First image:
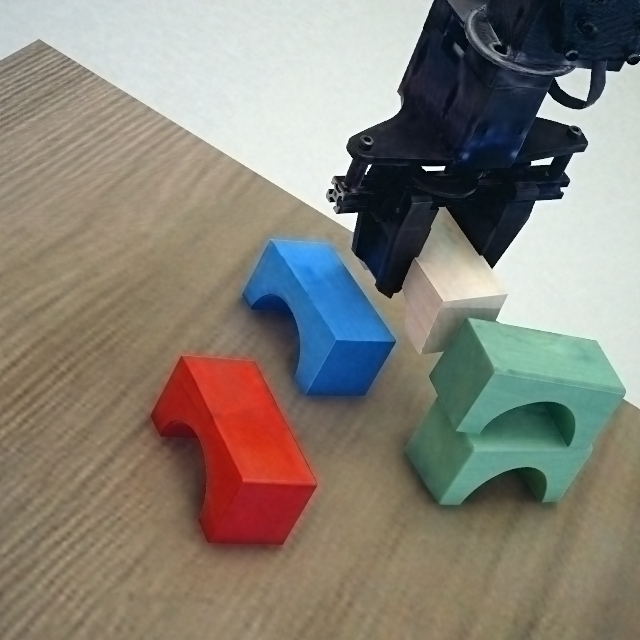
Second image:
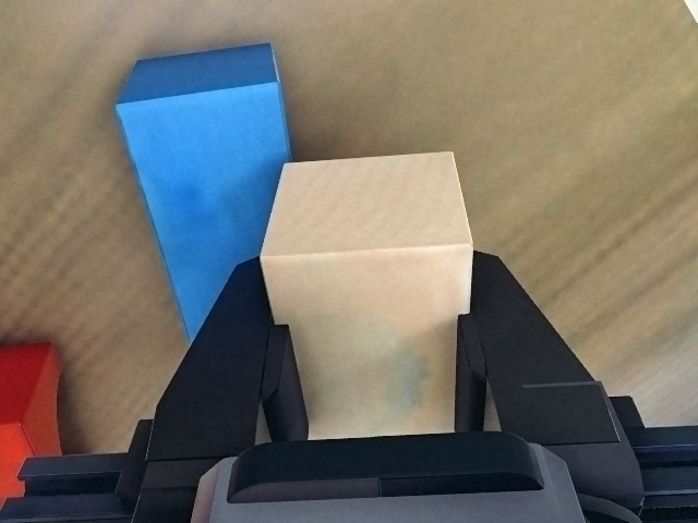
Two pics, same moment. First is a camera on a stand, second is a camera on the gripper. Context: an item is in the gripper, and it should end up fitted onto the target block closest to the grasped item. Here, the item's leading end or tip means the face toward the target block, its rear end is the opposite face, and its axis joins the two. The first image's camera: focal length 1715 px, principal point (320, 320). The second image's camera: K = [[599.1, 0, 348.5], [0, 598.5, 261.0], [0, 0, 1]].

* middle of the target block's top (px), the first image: (332, 289)
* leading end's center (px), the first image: (415, 294)
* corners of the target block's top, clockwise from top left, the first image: (268, 237), (330, 242), (398, 341), (335, 339)
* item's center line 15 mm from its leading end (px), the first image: (428, 266)
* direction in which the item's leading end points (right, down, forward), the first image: [-0.28, 0.71, 0.65]
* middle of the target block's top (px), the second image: (230, 233)
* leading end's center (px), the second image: (377, 288)
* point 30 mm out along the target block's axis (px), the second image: (231, 326)
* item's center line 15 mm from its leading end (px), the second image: (379, 339)
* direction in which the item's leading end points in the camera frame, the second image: [0.02, -0.61, 0.79]
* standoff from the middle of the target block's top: 9.6 mm
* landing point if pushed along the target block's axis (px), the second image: (368, 263)
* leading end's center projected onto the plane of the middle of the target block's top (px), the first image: (404, 313)
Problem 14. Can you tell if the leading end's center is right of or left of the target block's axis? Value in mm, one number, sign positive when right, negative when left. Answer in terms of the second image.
+27.6
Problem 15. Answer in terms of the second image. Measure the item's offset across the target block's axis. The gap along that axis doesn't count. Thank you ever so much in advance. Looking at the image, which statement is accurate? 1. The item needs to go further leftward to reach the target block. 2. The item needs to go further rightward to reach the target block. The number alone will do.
1
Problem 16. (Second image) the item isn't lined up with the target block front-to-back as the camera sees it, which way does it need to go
forward, toward the camera
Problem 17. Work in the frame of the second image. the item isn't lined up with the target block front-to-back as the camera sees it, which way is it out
back, away from the camera
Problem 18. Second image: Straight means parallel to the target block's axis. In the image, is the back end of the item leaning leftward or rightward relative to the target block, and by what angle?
Leftward, 10.9°
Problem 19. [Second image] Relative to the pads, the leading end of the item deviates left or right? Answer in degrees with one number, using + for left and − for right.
-1.2
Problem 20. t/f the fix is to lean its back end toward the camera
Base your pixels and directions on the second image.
true
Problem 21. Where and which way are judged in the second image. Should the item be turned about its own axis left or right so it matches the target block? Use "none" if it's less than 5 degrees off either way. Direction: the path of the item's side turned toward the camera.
none
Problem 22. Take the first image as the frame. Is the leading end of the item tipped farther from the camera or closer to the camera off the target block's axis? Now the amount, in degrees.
9.8 degrees farther
